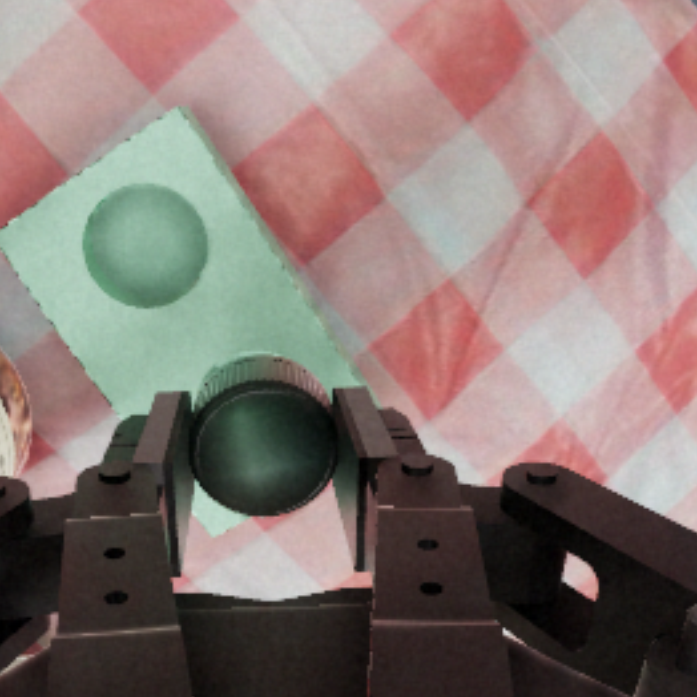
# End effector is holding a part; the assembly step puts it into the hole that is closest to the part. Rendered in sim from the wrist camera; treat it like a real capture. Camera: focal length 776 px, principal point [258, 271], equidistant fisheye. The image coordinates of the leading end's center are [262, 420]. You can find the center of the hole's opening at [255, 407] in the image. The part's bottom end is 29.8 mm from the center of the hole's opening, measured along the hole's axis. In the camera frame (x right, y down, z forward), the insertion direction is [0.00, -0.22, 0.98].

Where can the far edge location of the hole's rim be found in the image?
[256, 462]
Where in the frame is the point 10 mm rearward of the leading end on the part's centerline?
[263, 439]
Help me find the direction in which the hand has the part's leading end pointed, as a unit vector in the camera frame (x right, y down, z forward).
[-0.01, -0.19, 0.98]
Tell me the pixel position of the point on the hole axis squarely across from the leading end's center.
[255, 460]
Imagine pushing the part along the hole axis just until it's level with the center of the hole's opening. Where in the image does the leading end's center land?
[261, 372]
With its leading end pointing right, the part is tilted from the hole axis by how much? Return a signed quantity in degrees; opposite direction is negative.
-1
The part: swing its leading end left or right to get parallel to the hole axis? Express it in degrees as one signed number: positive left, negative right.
-1
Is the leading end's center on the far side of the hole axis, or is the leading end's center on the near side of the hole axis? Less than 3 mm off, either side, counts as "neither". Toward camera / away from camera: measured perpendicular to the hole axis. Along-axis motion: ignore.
Near side
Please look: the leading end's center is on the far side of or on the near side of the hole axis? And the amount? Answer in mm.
9 mm to the near side
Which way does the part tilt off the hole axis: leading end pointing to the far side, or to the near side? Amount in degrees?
1° to the far side
